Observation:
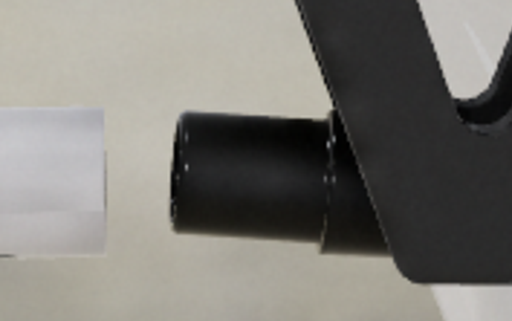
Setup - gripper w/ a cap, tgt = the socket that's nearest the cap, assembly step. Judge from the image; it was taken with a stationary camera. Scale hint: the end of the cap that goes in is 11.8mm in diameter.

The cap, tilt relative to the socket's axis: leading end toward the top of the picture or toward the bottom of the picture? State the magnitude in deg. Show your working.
Leading end at x=174, y=172
10 mm back along its center line: x=280, y=179
If it were straight, that would be at x=280, y=169
The difference has a component of 9.8 px toward the bottom of the picture
At about 10.61 px/mm, that's 9.8 / 10.61 = 0.9 mm
Its back end leans asin(0.9 / 10) = 5° that way, so its leading end points toward the top of the picture
So: up, 5°

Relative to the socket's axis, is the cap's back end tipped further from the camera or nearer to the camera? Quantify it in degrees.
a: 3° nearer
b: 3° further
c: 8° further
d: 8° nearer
b
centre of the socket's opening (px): x=105, y=181
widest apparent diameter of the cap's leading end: 125 px
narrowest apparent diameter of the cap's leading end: 8 px
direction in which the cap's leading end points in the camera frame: [-1.00, -0.07, 0.00]
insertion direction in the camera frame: [-1.00, 0.02, 0.06]
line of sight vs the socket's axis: 89°
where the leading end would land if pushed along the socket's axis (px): x=105, y=173
